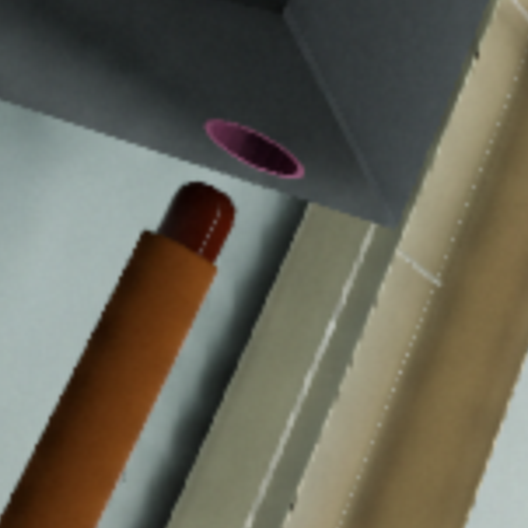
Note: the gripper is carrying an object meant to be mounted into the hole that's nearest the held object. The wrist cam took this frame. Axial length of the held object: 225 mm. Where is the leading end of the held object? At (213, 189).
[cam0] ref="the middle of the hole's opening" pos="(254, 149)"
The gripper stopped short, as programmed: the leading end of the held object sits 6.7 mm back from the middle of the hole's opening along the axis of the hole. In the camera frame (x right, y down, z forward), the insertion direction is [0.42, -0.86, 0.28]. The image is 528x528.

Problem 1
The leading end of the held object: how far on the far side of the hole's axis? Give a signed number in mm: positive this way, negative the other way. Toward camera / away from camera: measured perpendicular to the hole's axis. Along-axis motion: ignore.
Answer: -2.8

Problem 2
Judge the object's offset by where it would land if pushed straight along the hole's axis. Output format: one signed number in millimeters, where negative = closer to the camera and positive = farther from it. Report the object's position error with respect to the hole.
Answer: -2.8

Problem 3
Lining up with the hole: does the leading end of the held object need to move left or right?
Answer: Right

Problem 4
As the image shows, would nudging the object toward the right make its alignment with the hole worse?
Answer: No

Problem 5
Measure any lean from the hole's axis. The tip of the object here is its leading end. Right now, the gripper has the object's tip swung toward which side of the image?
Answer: Right

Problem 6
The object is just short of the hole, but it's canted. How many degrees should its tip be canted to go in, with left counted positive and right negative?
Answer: +2°
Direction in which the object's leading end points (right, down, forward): [0.45, -0.85, 0.27]
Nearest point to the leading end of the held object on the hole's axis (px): (229, 203)
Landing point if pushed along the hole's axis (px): (238, 135)
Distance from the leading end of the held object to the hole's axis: 3.6 mm
